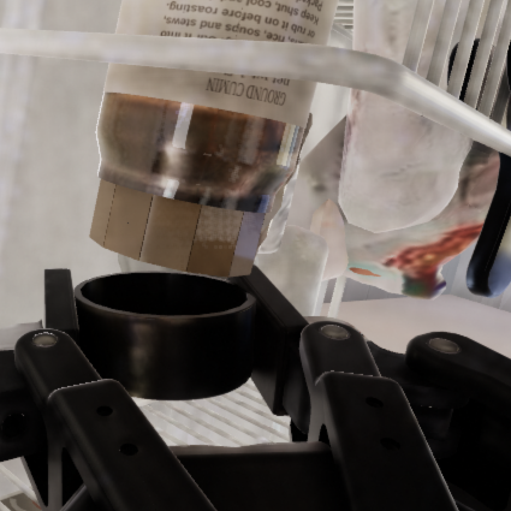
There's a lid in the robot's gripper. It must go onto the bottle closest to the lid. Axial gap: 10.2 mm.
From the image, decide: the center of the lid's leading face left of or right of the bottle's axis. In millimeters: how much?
Right, 0.4 mm

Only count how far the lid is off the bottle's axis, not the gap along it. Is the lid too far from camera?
Yes
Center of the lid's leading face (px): [162, 291]
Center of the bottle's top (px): [169, 252]
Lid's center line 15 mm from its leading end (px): [161, 349]
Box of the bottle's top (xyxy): [90, 232, 250, 276]
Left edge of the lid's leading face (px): [73, 286]
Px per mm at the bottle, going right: 4.3
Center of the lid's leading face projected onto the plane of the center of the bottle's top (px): [171, 251]
